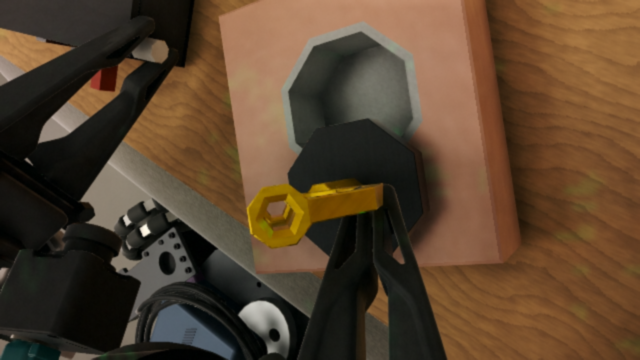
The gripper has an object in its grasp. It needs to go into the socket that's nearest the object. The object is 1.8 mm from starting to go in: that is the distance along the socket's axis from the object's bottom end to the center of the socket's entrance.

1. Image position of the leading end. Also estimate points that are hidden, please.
(361, 189)
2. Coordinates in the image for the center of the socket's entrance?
(346, 104)
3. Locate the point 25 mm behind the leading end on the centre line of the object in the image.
(332, 196)
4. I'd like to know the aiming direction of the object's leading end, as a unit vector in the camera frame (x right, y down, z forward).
[0.43, -0.07, 0.90]
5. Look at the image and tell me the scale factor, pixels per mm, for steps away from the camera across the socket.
2.5
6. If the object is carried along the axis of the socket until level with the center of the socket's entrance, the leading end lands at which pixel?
(364, 189)
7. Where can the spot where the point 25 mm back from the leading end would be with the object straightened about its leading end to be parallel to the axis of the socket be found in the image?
(326, 196)
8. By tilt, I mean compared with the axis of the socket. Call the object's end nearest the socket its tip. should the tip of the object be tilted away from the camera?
no
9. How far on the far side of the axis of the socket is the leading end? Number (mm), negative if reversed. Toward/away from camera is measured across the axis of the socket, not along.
-6.3
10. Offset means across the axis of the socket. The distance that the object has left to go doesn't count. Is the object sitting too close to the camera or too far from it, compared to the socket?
Too close
